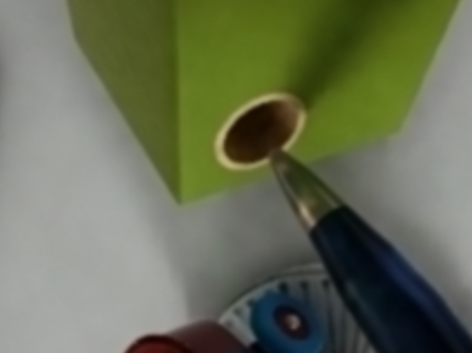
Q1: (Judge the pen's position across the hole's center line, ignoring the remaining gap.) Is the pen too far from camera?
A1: Yes

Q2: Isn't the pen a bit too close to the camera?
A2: No

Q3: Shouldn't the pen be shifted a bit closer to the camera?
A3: Yes
